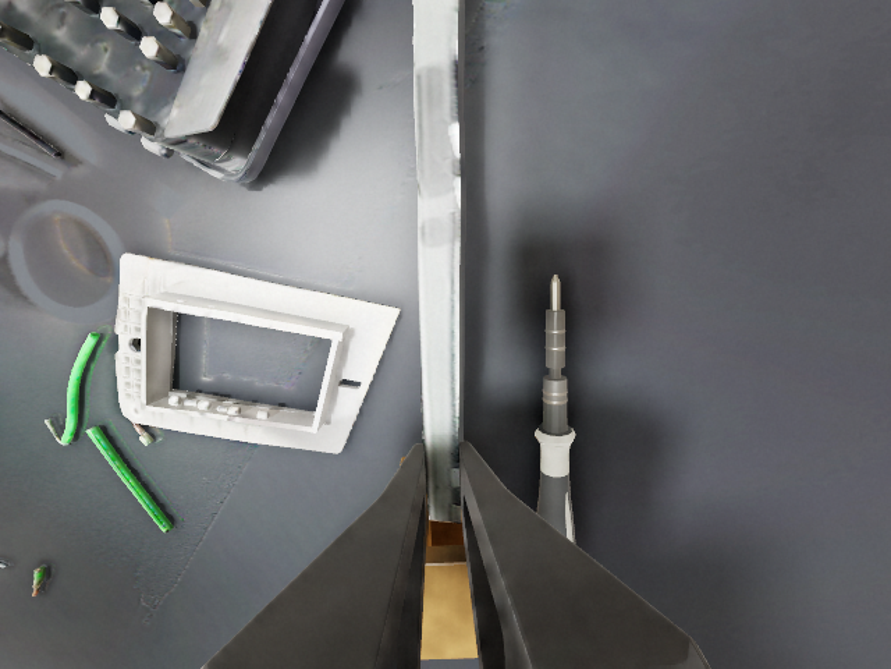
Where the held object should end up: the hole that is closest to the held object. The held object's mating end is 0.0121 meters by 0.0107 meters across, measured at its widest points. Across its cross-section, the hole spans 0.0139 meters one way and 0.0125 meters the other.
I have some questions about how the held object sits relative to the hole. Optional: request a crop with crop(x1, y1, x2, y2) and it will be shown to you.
crop(360, 370, 550, 560)
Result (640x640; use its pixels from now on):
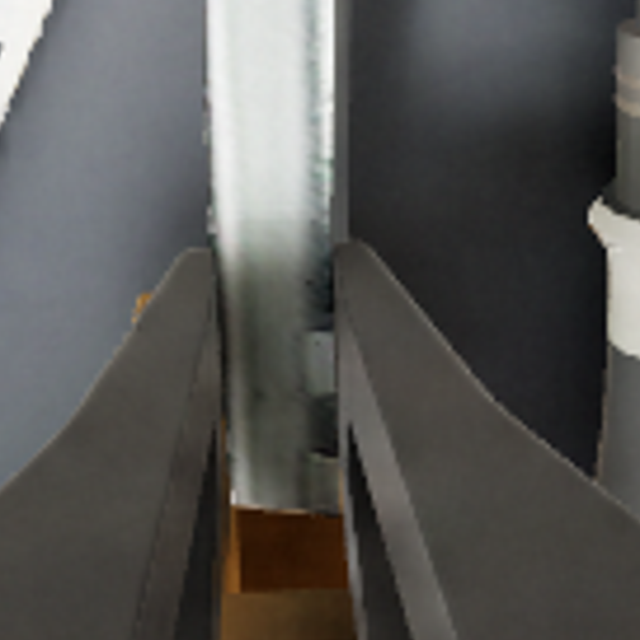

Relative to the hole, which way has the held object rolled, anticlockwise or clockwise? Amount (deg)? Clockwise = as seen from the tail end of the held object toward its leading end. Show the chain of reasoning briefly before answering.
Across its leading end, its midline runs from (240, 470) to (347, 480)
Matched to the hole, that would run from (239, 476) to (347, 474)
So it's rolled about 9° clockwise
=> clockwise, 9°

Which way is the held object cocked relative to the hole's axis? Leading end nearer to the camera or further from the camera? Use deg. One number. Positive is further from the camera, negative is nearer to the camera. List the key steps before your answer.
If it were straight, the held object would be seen about 53° from end-on
It's seen about 53° from end-on
Its tail end leans 53 - 53 = 0°
=> 0

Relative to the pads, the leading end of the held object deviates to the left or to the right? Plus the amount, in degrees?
0°

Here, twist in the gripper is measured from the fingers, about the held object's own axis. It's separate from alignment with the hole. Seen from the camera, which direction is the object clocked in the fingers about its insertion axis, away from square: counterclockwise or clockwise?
clockwise

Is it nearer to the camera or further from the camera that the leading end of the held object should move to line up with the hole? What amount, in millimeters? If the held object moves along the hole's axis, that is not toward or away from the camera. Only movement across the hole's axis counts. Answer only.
nearer, 4.3 mm

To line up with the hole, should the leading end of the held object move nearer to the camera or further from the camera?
nearer

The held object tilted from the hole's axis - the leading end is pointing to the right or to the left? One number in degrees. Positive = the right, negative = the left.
-1

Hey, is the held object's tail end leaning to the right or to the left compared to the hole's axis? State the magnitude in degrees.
right, 1°

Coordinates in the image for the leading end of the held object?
(293, 475)

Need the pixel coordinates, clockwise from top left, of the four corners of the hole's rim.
(232, 485), (359, 481), (368, 588), (225, 593)

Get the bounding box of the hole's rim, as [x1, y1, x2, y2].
[225, 481, 368, 593]

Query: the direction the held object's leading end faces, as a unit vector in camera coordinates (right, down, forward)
[0.02, 0.98, 0.20]

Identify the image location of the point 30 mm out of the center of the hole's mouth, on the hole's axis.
(283, 239)

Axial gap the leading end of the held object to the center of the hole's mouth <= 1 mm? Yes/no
no

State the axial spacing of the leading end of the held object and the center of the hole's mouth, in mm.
2.9 mm

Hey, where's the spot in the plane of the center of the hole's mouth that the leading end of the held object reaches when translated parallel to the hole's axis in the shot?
(294, 502)

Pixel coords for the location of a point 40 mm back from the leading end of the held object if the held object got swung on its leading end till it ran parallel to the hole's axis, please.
(276, 84)
